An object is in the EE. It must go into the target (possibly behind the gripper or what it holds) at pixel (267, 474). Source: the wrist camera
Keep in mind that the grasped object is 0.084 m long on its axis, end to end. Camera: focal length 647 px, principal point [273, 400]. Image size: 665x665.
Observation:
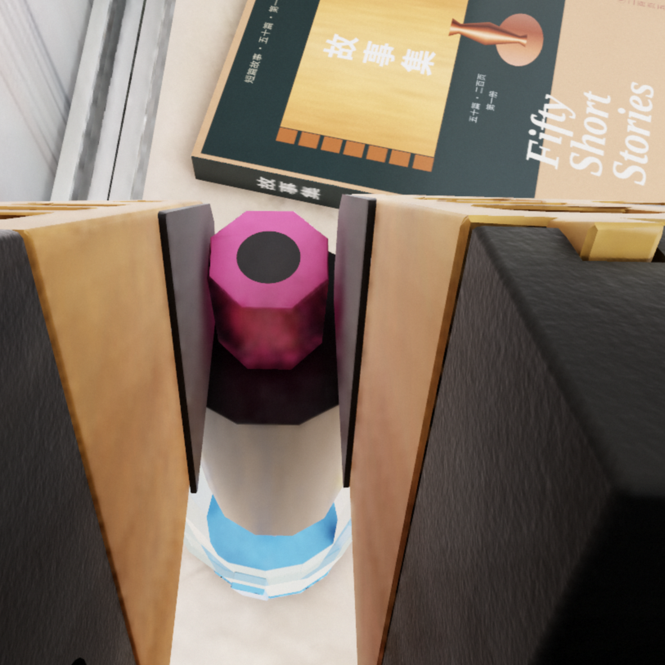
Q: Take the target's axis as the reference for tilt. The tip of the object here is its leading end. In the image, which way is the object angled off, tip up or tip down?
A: Tip down
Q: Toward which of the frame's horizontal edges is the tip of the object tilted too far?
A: Toward the bottom edge
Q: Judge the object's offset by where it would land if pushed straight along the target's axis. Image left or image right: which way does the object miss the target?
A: Image right
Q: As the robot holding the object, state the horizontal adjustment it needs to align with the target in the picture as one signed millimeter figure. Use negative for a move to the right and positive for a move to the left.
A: +2 mm
